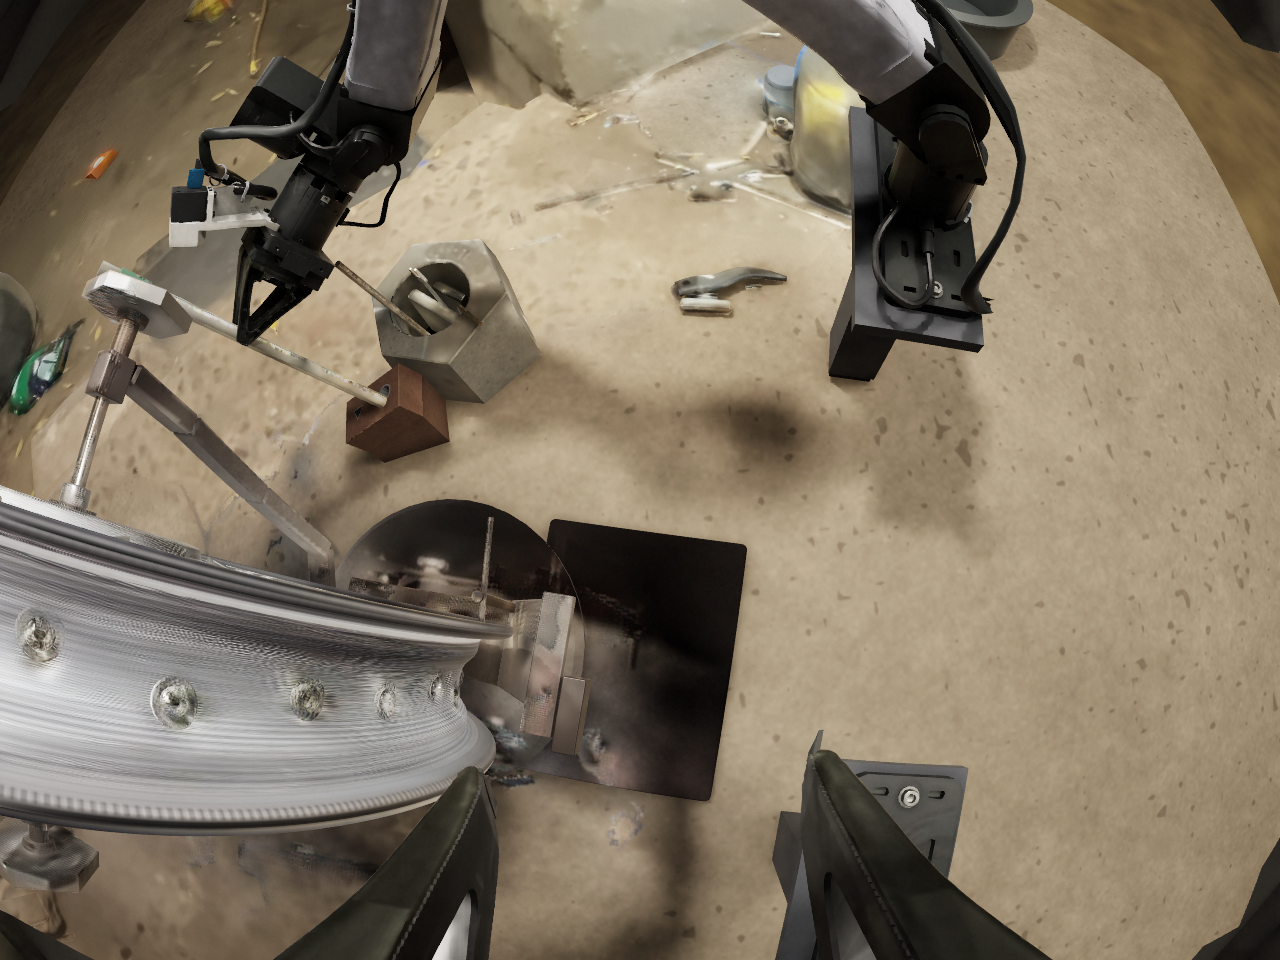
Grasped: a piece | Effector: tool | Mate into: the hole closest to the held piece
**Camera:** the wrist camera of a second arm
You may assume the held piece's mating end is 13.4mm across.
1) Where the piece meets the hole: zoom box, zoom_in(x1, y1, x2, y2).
zoom_in(330, 340, 430, 440)
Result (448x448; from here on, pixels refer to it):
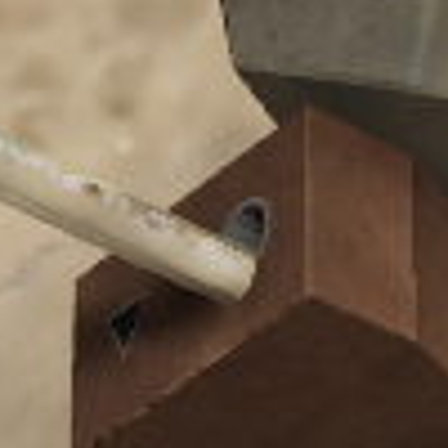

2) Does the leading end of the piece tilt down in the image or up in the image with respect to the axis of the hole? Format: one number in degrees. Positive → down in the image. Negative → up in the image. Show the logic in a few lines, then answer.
Leading end at [236, 276]
50 mm back along its center line: [62, 195]
If it were straight, that would be at [61, 198]
The difference has a component of 3.1 px up in the image
At about 4.66 px/mm, that's 3.1 / 4.66 = 0.7 mm
Its rear end leans asin(0.7 / 50) = 1° that way, so its leading end points down in the image
Answer: +1

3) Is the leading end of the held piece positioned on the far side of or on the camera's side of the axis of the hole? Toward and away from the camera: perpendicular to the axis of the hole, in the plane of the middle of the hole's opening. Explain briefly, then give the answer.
Leading end at [236, 276], hole at [243, 237]
Gap along the axis ≈ 1.0 mm
Pushed straight in, it lands at [239, 278]
Its miss has a component of 13.1 px towards the camera
Scale that way ≈ 2.25 px/mm
Offset = 13.1 / 2.25 = 5.8 mm
Answer: camera's side

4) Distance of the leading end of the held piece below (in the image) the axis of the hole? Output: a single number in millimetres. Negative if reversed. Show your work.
Leading end at [236, 276], hole at [243, 237]
Gap along the axis ≈ 1.0 mm
Pushed straight in, it lands at [239, 278]
Its miss has a component of 38.5 px down in the image
Scale that way ≈ 4.43 px/mm
Offset = 38.5 / 4.43 = 8.7 mm
Answer: +8.7
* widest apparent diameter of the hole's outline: 73 px
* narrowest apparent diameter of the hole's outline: 37 px
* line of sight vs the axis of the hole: 59 degrees
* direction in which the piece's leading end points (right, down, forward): [0.51, 0.28, 0.82]
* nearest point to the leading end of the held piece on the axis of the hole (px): [239, 236]
